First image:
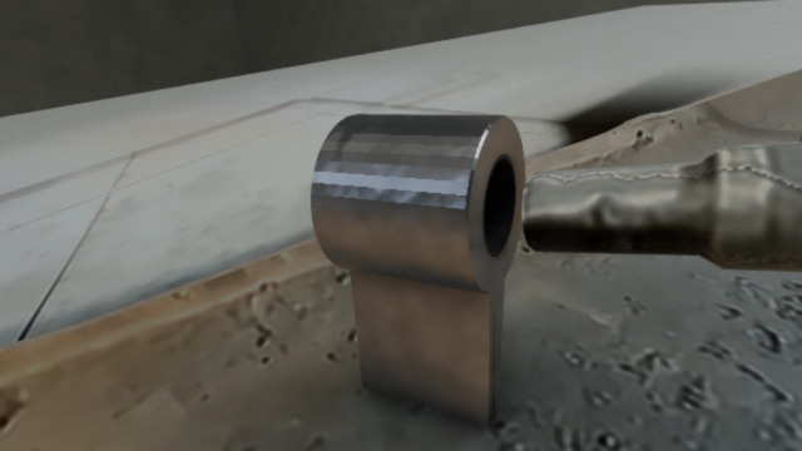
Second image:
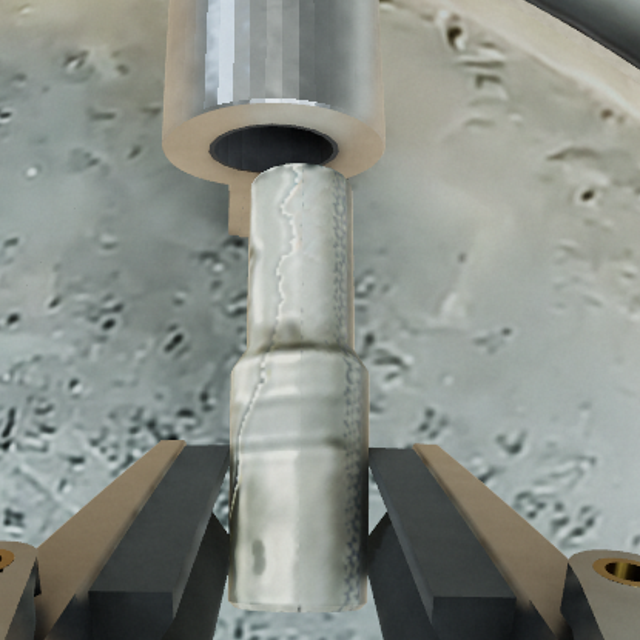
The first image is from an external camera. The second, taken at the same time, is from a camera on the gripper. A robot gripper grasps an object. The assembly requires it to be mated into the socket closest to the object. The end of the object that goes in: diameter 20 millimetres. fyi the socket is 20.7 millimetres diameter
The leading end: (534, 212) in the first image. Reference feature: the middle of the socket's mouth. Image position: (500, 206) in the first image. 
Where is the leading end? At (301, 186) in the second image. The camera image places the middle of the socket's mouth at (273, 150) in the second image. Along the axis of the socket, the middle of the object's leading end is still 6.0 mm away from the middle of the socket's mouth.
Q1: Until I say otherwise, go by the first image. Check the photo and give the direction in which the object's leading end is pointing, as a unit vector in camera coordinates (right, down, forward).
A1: [-0.85, 0.00, 0.52]
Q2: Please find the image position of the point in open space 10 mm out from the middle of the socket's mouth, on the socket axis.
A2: (546, 210)
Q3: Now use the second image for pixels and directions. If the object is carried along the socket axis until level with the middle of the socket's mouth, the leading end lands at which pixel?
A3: (301, 156)
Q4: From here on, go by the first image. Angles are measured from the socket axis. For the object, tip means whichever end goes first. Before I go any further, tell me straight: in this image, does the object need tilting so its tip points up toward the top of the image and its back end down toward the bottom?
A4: Yes
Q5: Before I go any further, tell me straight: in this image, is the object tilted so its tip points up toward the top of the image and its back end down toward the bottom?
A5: No
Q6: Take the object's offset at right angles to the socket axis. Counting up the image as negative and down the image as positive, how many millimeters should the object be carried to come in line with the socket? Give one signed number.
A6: -1 mm
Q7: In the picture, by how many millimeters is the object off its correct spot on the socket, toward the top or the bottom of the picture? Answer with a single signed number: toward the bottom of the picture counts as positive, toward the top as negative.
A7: +1 mm
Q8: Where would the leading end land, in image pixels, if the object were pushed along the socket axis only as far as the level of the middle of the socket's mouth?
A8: (507, 209)
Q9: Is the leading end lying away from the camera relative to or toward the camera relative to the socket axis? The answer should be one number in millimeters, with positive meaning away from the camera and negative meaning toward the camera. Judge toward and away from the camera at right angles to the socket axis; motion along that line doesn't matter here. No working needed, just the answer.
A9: 6
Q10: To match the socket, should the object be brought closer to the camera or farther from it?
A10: Closer
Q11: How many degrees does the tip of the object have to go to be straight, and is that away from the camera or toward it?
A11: 3°, toward the camera
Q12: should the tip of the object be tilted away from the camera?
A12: no
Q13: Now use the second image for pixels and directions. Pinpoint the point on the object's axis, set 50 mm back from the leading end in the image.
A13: (299, 455)
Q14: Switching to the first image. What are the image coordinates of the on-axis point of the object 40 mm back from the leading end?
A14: (748, 208)
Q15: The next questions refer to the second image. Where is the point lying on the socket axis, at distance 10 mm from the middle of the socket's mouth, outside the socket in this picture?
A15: (273, 200)
